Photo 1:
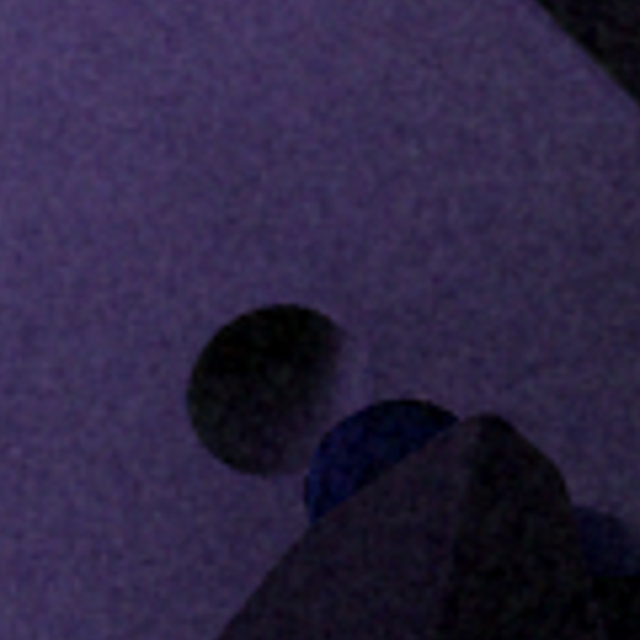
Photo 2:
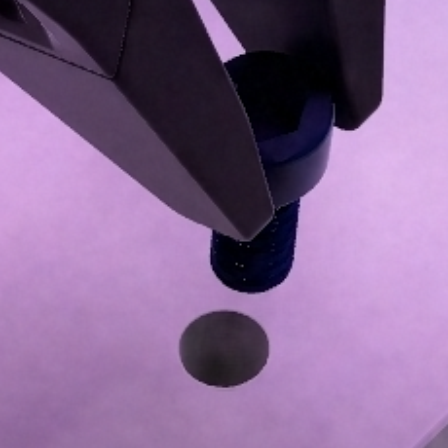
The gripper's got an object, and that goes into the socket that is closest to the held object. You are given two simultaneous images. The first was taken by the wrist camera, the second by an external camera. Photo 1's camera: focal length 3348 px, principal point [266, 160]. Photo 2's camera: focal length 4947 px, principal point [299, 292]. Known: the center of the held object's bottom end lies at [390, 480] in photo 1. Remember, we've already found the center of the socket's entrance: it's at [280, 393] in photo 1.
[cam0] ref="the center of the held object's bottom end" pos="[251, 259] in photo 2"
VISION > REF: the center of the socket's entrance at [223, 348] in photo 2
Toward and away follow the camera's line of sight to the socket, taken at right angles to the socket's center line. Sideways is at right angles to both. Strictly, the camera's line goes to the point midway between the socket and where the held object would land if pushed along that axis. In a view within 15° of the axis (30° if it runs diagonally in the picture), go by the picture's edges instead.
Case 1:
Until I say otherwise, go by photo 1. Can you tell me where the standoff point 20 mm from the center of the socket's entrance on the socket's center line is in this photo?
[361, 557]

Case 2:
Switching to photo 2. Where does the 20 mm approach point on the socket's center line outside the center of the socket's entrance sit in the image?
[220, 237]

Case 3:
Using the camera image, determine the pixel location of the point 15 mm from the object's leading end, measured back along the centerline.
[261, 180]

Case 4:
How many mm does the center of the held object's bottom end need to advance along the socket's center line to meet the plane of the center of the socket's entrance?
18.3 mm

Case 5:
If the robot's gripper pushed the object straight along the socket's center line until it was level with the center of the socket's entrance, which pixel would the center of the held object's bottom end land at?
[253, 360]

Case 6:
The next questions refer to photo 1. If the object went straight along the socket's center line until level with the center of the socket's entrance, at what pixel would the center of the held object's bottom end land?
[312, 337]

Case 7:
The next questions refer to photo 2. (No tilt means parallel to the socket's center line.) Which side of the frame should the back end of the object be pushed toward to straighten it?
Left

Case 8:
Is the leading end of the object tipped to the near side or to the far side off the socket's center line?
far side

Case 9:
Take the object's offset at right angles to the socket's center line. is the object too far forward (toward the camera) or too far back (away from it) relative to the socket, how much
too far forward, 1.5 mm

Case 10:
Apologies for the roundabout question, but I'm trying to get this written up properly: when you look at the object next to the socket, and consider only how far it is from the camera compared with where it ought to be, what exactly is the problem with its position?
It's too close to the camera
